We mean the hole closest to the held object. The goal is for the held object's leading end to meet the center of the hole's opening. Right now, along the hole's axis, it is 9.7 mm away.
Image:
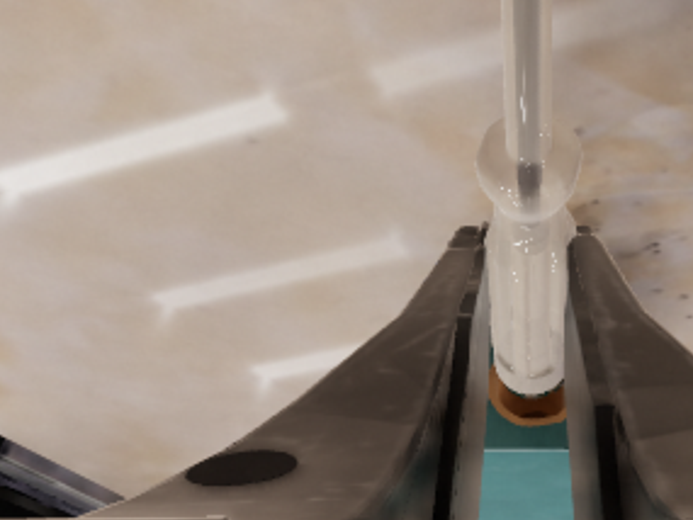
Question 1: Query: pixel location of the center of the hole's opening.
(534, 382)
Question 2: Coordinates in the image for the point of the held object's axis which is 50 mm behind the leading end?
(530, 242)
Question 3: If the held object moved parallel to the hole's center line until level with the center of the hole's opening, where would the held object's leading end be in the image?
(533, 392)
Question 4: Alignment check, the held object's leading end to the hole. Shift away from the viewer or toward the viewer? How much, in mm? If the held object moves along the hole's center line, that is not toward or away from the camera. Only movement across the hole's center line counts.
Away, 2.1 mm
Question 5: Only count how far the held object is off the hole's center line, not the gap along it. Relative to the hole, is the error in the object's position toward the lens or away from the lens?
Toward the lens
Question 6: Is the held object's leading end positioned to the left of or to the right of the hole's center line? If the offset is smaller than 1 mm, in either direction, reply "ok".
ok
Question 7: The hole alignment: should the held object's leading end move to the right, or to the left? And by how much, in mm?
Right, 0.4 mm
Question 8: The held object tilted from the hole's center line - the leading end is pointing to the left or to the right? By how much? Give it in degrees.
0°
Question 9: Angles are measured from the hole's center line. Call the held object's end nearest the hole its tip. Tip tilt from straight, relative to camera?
5° away from the camera.
